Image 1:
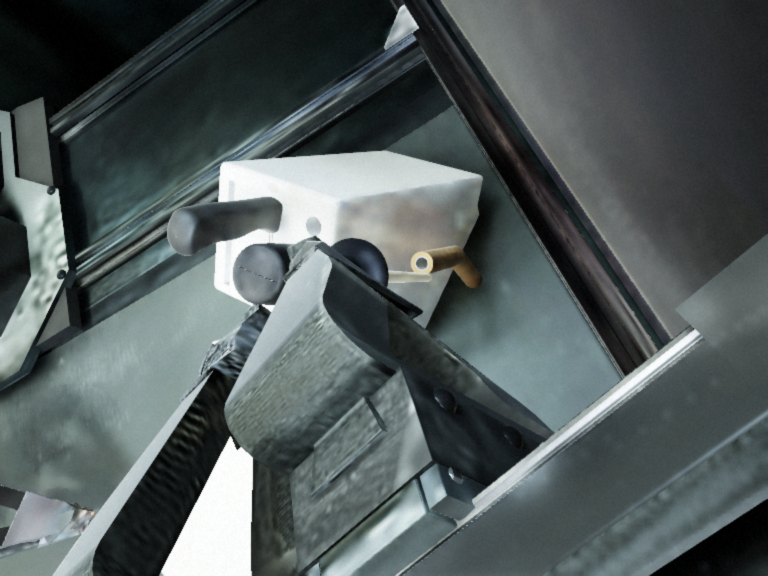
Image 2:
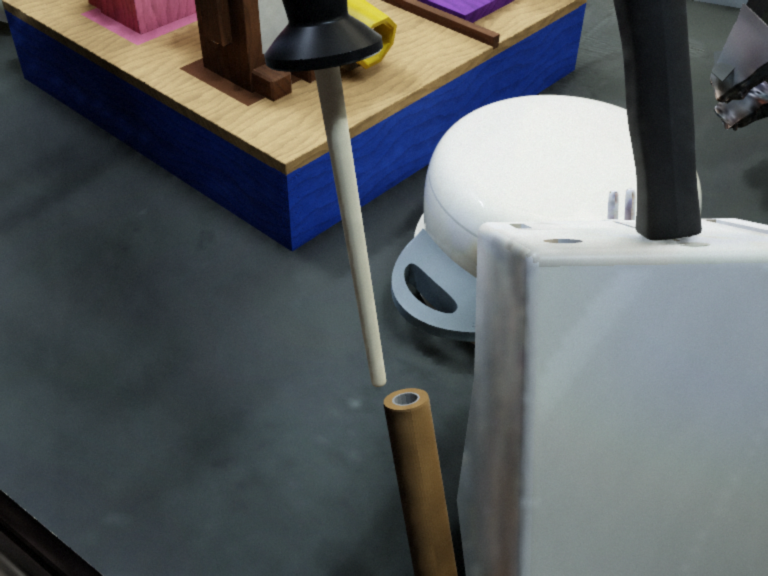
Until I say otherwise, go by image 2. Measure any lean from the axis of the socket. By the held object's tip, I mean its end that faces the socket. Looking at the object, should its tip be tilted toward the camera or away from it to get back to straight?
toward
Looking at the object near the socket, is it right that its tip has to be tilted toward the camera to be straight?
Yes
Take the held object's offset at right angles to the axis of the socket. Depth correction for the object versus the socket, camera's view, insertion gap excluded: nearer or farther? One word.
nearer
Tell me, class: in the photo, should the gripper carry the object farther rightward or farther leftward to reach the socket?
It should carry it farther rightward.
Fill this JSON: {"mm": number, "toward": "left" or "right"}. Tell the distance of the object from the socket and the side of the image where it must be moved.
{"mm": 5.6, "toward": "right"}
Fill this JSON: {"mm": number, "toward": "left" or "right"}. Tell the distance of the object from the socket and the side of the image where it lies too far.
{"mm": 5.6, "toward": "left"}
